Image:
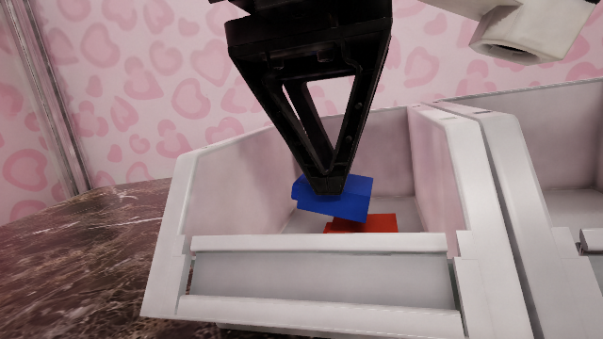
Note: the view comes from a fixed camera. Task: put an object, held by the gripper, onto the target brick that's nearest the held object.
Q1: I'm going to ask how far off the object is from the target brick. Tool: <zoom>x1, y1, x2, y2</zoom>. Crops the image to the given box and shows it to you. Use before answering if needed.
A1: <zoom>240, 80, 470, 310</zoom>
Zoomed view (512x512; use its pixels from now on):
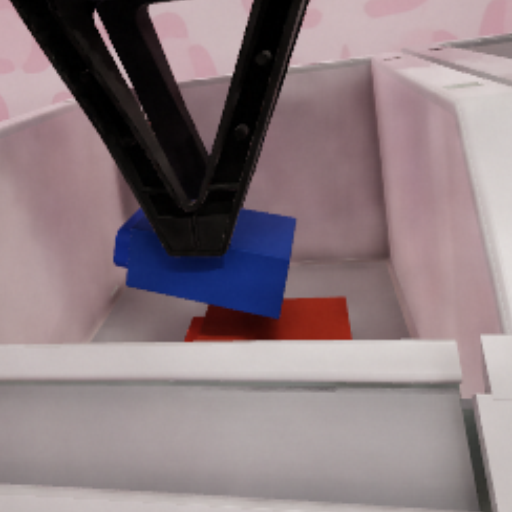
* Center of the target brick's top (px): [272, 323]
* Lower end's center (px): [211, 277]
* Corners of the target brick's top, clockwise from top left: [208, 300], [346, 295], [355, 353], [189, 354]
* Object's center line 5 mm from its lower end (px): [213, 260]
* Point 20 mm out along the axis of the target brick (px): [265, 252]
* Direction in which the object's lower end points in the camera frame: [-0.09, 0.95, 0.31]
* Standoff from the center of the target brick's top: 13 mm
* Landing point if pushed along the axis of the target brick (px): [216, 322]
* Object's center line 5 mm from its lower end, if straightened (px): [208, 260]
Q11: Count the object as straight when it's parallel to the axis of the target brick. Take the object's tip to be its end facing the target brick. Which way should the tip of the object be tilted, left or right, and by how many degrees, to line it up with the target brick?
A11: Right, 14.3 degrees
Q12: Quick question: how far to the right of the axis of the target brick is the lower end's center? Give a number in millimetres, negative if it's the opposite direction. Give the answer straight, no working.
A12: -15
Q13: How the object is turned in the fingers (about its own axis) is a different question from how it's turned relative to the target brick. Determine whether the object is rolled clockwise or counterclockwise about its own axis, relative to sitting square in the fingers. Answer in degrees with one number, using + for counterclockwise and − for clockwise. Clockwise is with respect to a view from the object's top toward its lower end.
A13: -1.9
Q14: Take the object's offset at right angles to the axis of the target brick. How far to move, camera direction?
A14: 4 mm toward the camera.
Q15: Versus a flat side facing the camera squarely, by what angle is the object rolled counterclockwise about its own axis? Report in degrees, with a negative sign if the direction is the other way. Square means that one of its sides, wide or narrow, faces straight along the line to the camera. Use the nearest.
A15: -6.7
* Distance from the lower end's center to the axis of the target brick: 15 mm
